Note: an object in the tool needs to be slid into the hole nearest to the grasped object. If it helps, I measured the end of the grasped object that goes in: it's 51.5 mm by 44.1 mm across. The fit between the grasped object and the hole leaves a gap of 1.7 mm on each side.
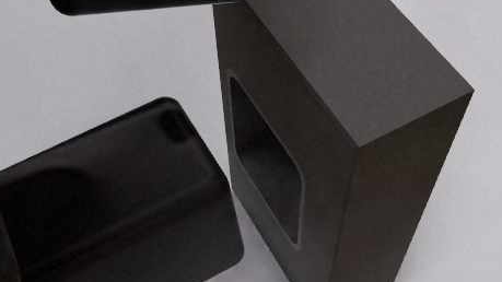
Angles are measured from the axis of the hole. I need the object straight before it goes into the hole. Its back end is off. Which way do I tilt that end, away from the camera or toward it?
Toward the camera.
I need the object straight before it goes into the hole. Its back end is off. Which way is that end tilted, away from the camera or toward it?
Away from the camera.
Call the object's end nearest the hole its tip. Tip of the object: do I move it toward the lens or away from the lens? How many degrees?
Away from the lens, 1.5°
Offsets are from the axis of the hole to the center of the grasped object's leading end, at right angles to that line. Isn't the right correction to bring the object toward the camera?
No
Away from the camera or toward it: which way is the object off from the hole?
toward
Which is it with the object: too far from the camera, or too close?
Too close to the camera, 12 mm.
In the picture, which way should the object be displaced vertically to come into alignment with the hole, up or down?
Down
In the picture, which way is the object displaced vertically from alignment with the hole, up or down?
Up
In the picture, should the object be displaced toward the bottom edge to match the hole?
Yes
